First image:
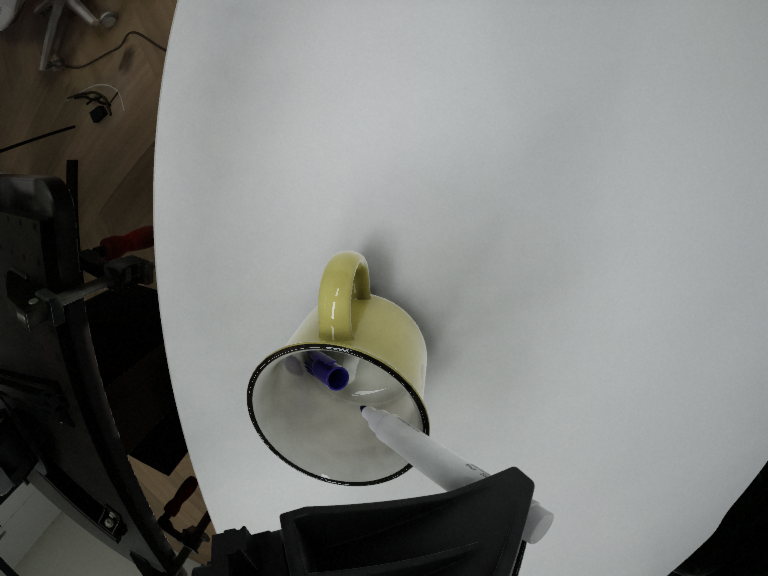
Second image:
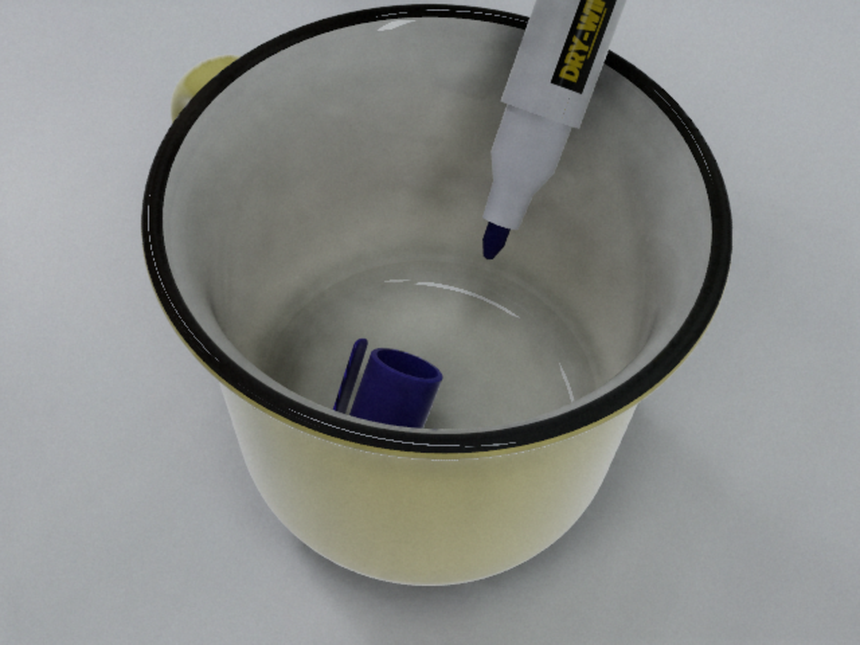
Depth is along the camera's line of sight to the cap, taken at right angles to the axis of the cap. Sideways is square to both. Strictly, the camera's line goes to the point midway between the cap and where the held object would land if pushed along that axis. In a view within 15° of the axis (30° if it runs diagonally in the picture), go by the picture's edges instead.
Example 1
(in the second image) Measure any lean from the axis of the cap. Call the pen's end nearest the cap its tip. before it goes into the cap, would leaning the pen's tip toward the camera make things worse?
no
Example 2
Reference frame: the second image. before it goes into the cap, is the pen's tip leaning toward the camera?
no
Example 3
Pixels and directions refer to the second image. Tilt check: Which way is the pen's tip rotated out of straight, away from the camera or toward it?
The tip is rotated 2° away from the camera.
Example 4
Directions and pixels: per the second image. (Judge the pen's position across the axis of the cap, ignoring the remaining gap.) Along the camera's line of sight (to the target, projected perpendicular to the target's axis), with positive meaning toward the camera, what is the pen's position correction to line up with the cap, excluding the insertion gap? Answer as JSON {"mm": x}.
{"mm": -4.0}
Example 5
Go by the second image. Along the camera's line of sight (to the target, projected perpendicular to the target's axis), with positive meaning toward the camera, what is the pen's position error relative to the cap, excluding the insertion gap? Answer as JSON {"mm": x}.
{"mm": 4.0}
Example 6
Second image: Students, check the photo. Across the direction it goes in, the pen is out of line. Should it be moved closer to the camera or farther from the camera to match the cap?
Farther
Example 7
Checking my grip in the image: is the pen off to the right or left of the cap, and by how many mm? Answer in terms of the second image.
Right, 7.5 mm
